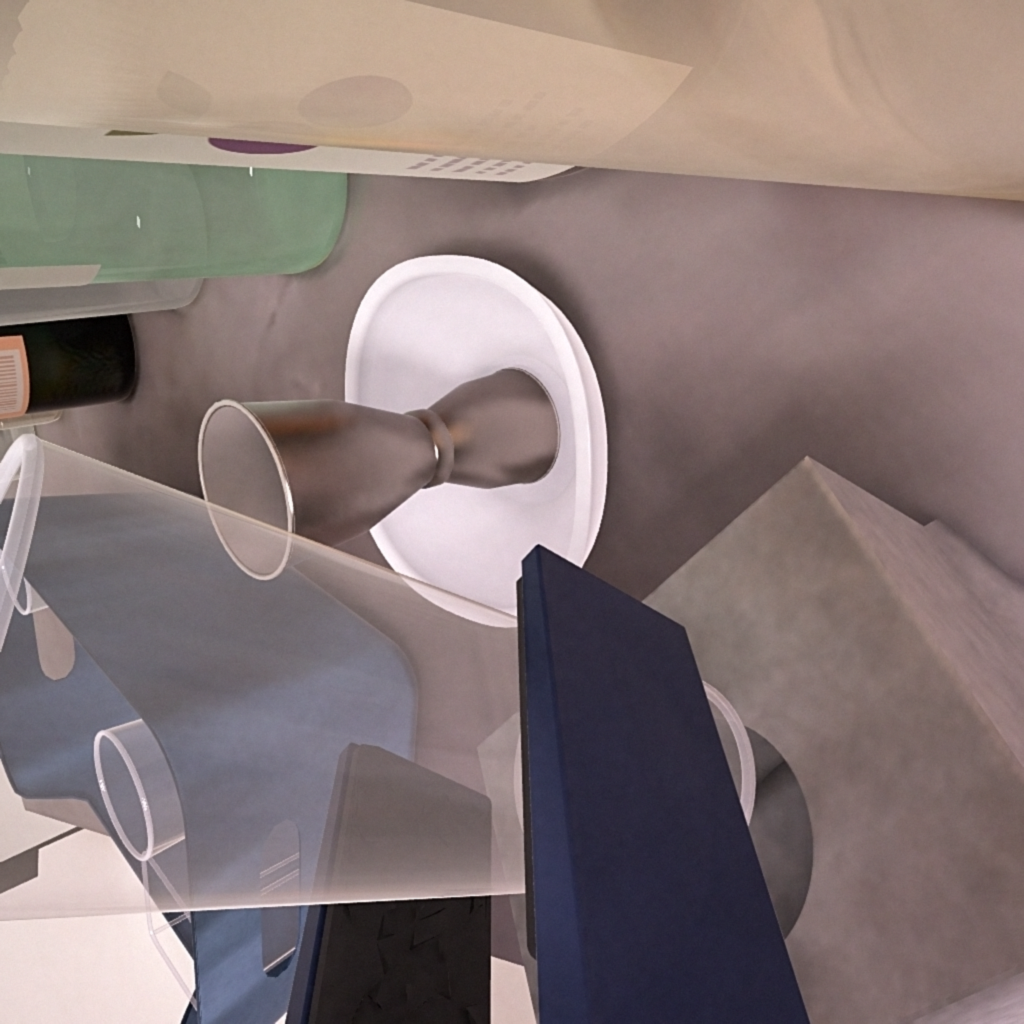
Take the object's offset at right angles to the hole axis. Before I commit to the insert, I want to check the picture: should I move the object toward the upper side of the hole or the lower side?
Move it toward the lower side in the picture.
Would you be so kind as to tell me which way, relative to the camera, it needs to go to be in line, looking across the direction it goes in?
Toward the camera
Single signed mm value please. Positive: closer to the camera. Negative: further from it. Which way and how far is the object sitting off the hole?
-2.2
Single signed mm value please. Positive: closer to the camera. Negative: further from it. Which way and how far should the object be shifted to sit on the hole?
2.2
